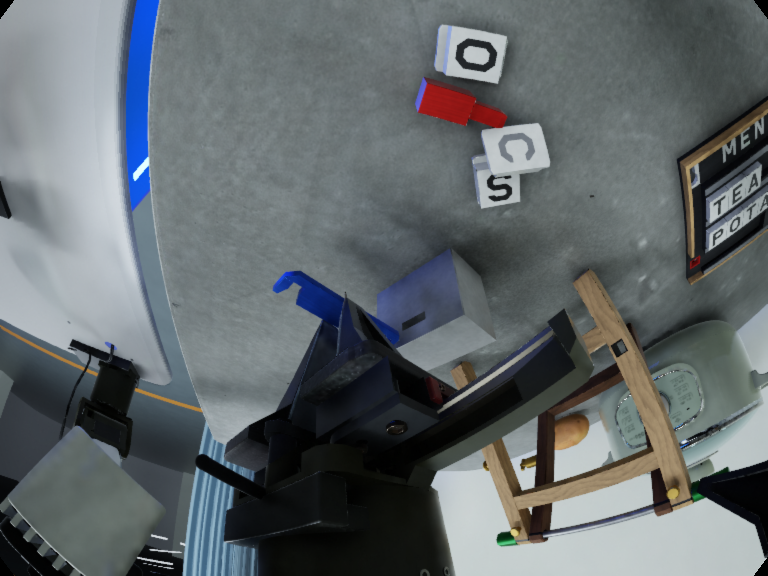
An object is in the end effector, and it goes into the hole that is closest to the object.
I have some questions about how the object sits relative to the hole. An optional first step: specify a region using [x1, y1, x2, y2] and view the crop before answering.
[300, 250, 470, 420]
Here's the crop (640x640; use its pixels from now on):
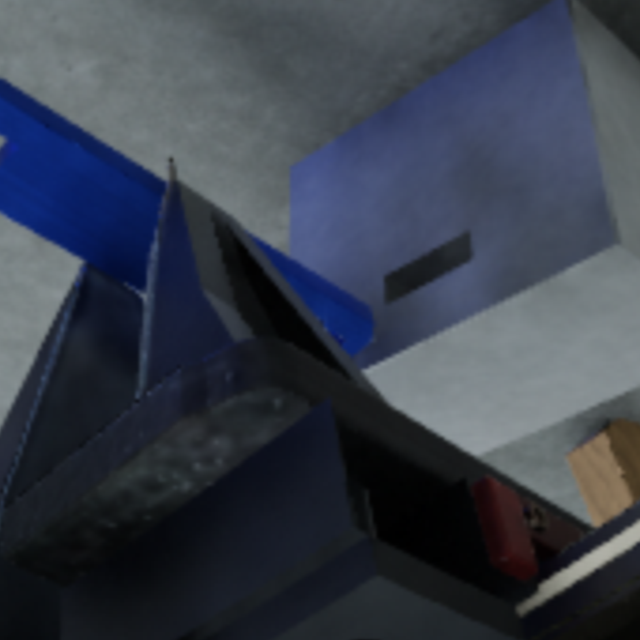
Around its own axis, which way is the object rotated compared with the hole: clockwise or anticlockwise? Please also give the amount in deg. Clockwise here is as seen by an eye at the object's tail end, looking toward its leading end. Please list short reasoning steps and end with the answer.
Across its leading end, its midline runs from (318, 371) to (378, 327)
Matched to the hole, that would run from (317, 364) to (379, 334)
So it's rolled about 12° anticlockwise
Final answer: 12 deg anticlockwise
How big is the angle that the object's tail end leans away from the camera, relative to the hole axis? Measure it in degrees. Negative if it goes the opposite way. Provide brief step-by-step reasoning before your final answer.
Leading end at (347, 350)
50 mm back along its center line: (96, 205)
If it were straight, that would be at (94, 207)
The difference has a component of 0.8 px nearer to the camera
At about 3.2 px/mm, that's 0.8 / 3.2 = 0.2 mm
Its tail end leans asin(0.2 / 50) = 0° that way
Final answer: 0
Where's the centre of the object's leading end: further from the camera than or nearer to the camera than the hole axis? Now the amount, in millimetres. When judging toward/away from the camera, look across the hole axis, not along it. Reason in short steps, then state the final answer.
Leading end at (347, 350), hole at (427, 268)
Gap along the axis ≈ 2.6 mm
Pushed straight in, it lands at (359, 356)
Its miss has a component of 13.3 px further from the camera
Scale that way ≈ 4.08 px/mm
Offset = 13.3 / 4.08 = 3.3 mm
Final answer: 3.3 mm further
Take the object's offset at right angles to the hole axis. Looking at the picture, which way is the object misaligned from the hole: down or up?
Down
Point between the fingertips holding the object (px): (160, 246)
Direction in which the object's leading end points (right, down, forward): [0.69, 0.48, 0.54]
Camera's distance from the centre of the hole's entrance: 19.0 cm
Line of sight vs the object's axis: 51 deg
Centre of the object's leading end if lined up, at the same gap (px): (416, 261)
